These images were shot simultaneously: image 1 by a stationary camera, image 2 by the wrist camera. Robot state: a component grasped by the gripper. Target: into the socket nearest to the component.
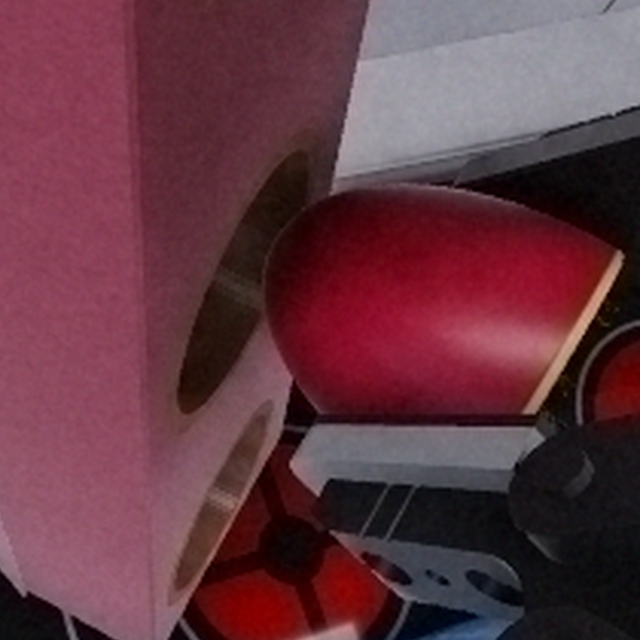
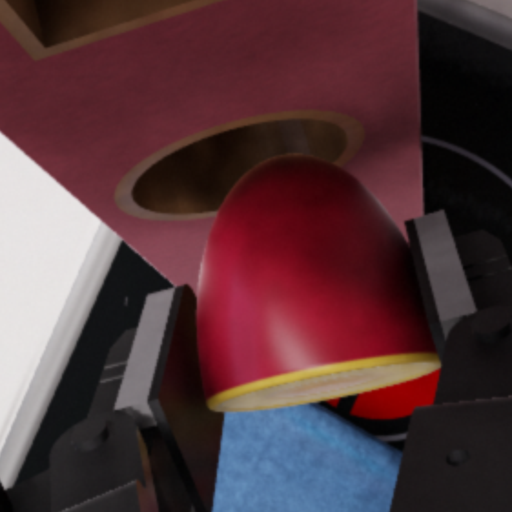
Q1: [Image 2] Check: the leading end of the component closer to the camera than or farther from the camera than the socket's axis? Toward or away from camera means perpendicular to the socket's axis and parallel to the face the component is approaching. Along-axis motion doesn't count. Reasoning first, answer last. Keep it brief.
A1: Image 2: leading end at (282, 158), socket at (241, 170)
Image 1: leading end at (275, 243), socket at (246, 285)
Let g be the gap along the axis, d the offset away from image 2's camera, and s the offset to the right in image 2
s ≈ 7.4 mm
In image 2 it looks 0.0 mm out along the axis: 0.94 g + 0.34 d - 0.01 s = 0.0
In image 1 it looks -6.9 mm across the axis (down is positive): 0.59 d - 0.81 s = -6.9
Solving: g = 0.6 mm, d = -1.5 mm
Answer: closer
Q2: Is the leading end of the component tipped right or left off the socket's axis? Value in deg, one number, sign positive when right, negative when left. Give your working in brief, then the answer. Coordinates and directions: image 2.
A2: Leading end at (282, 158)
30 mm back along its center line: (315, 329)
If it were straight, that would be at (332, 324)
The difference has a component of 17.2 px left
At about 6.12 px/mm, that's 17.2 / 6.12 = 2.8 mm
Its tail end leans asin(2.8 / 30) = 5° that way, so its leading end points right
Answer: 5
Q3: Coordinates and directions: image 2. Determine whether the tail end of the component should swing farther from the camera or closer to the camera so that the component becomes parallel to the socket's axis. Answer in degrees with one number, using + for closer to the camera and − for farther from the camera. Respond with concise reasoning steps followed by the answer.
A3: If it were straight, the component would be seen about 70° from end-on
It's seen about 72° from end-on
Its tail end leans 72 - 70 = 2° farther from the camera, so its leading end points closer to the camera
Answer: 2
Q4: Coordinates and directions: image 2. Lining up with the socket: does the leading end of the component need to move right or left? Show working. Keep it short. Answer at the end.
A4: Leading end at (282, 158), socket at (241, 170)
Gap along the axis ≈ 0.6 mm
Pushed straight in, it lands at (281, 155)
Its miss has a component of 42.8 px right
Scale that way ≈ 5.8 px/mm
Offset = 42.8 / 5.8 = 7.4 mm
Answer: left
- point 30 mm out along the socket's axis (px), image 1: (455, 379)
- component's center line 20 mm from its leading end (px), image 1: (404, 314)
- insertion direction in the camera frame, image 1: [-0.87, -0.42, 0.25]
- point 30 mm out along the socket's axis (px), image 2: (288, 335)
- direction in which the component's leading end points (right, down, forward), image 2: [-0.18, -0.94, 0.29]
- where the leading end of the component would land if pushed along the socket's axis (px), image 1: (271, 241)
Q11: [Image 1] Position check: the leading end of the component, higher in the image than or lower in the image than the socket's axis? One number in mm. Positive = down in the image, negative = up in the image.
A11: -6.8
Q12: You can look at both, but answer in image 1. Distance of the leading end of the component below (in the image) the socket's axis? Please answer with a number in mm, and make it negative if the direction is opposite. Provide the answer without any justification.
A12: -6.8
